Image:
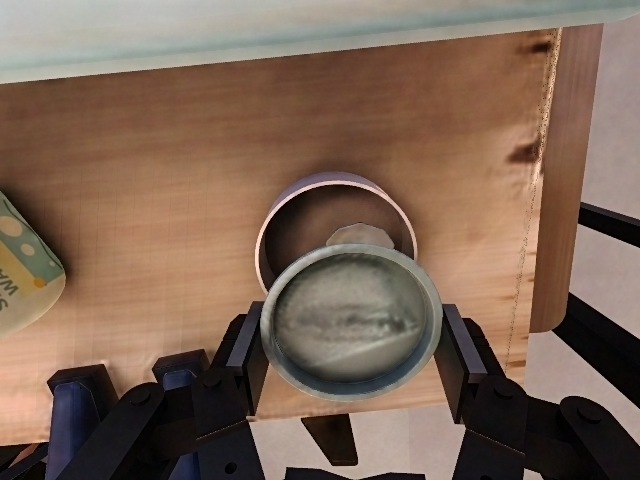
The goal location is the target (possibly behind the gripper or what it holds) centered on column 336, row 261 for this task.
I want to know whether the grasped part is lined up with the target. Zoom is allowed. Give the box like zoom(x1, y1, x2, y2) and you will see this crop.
zoom(220, 150, 550, 480)
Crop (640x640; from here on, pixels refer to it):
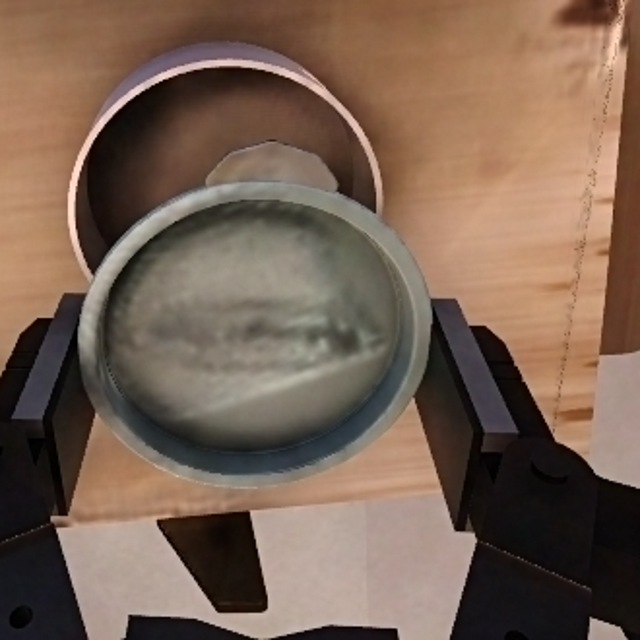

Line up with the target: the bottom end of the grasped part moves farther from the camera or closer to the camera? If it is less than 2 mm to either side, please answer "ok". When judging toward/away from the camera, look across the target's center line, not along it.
Closer

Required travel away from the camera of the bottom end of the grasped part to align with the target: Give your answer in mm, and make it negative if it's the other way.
-20.1

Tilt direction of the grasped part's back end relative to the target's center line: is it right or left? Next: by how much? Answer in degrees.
Right, 1°

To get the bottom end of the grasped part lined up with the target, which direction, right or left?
Left

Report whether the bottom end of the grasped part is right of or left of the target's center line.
Right

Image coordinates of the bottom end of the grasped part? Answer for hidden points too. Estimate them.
[251, 324]

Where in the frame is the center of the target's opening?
[225, 216]

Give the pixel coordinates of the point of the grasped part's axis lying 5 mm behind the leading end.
[254, 338]

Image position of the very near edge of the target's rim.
[199, 67]

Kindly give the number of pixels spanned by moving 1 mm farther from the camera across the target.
4.7

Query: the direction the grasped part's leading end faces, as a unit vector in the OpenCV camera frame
[-0.04, -0.34, 0.94]

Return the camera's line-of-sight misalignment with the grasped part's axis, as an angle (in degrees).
33°

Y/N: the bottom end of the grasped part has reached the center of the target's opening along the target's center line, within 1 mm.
No

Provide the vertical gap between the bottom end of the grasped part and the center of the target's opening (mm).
7.8 mm

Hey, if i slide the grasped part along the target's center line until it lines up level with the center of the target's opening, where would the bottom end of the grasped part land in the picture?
[247, 304]

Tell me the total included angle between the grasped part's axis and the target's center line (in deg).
1°
